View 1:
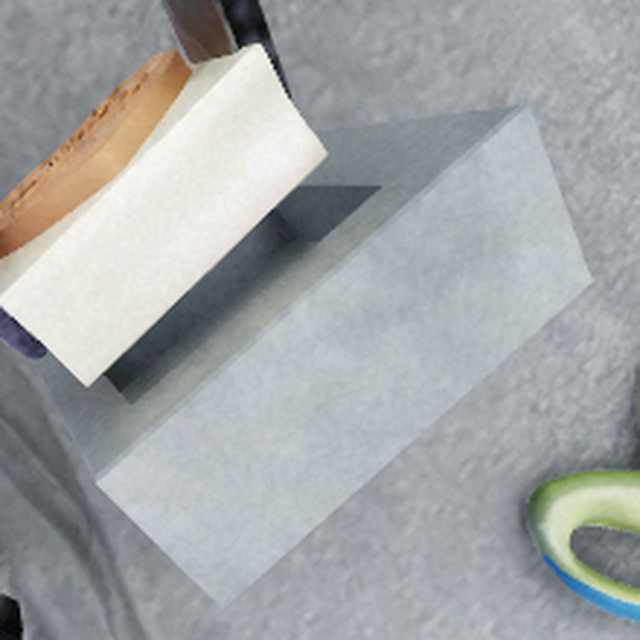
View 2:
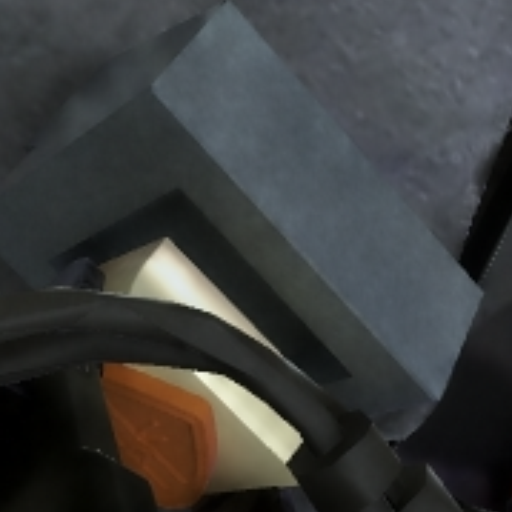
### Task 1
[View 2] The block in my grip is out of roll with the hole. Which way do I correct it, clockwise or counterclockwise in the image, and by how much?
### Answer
Counterclockwise, by 3°.
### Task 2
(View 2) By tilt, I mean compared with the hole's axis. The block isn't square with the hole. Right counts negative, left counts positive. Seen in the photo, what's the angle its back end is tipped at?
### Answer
-4°
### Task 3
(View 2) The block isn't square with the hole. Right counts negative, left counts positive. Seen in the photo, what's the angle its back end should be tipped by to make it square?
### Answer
4°
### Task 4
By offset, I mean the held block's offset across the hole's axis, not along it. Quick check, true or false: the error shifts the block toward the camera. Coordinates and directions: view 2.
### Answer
False
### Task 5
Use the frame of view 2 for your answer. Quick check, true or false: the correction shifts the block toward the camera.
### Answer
True
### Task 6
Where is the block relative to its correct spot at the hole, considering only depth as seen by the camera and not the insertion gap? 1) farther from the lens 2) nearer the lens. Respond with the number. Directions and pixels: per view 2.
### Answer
1
